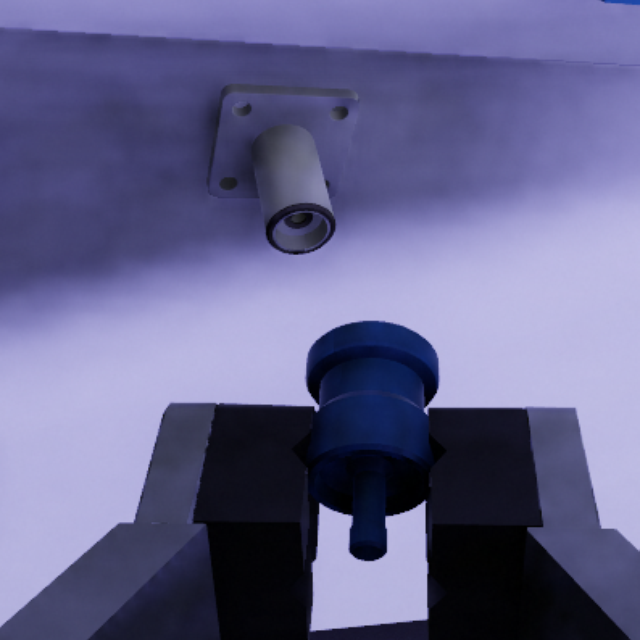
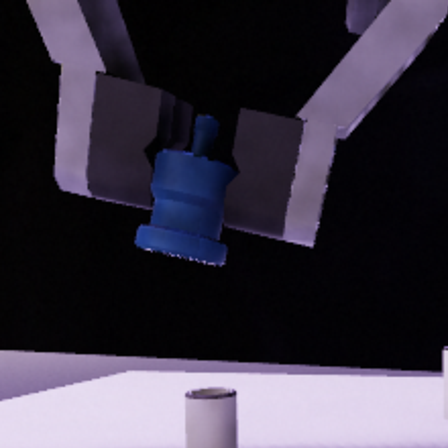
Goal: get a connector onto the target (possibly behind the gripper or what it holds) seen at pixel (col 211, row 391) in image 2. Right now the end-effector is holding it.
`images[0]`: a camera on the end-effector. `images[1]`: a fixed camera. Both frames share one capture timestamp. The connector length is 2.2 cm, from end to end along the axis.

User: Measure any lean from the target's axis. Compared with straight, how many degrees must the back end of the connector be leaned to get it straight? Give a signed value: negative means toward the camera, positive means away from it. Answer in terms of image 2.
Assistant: +3°

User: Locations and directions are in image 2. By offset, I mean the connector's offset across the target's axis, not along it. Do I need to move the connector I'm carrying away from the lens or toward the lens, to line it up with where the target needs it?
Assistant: I need to move it away from the lens.

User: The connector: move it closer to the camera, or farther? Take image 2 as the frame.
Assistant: Farther

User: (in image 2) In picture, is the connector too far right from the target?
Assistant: No

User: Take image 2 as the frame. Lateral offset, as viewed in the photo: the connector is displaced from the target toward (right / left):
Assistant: Left

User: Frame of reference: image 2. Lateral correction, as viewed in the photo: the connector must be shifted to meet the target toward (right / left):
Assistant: Right

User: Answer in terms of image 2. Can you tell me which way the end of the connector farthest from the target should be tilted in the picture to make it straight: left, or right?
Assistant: Left

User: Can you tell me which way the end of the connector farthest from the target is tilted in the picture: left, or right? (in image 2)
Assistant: Right

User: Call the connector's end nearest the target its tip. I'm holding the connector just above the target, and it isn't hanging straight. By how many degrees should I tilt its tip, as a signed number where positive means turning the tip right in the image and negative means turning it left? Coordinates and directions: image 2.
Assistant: 13°
